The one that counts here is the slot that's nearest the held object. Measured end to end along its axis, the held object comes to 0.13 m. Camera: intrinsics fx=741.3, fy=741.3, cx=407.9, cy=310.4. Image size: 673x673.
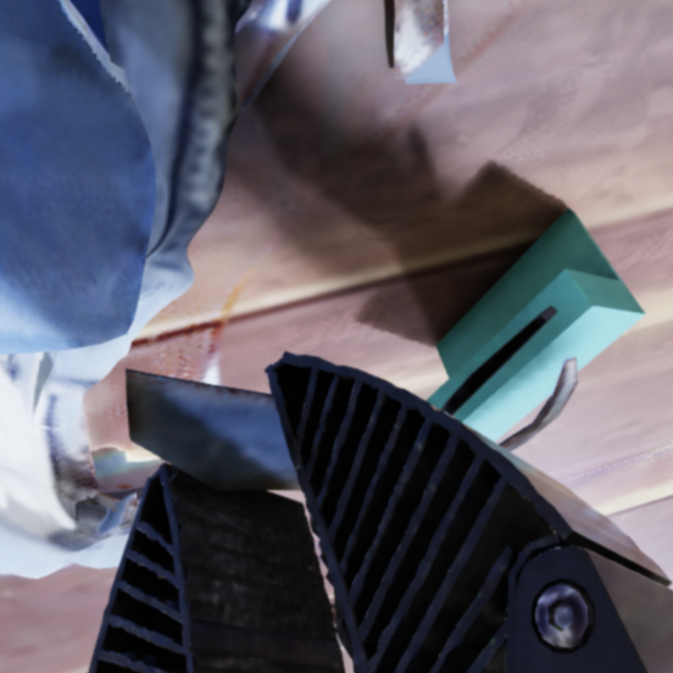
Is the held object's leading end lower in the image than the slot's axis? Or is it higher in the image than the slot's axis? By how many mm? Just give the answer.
18 mm lower
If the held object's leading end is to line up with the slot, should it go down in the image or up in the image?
up
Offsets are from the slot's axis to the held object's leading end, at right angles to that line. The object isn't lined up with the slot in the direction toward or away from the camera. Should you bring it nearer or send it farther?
Farther
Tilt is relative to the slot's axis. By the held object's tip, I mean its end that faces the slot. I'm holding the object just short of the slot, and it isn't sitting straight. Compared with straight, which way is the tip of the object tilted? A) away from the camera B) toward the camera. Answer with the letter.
A
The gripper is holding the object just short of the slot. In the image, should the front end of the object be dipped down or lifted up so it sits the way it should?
up
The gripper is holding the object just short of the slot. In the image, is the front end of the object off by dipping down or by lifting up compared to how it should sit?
down
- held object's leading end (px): (532, 435)
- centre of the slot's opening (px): (489, 367)
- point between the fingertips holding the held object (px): (284, 443)
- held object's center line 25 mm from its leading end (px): (494, 432)
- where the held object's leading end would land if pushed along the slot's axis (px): (535, 434)
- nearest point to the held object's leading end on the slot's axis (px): (486, 367)
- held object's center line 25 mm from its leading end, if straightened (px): (475, 441)
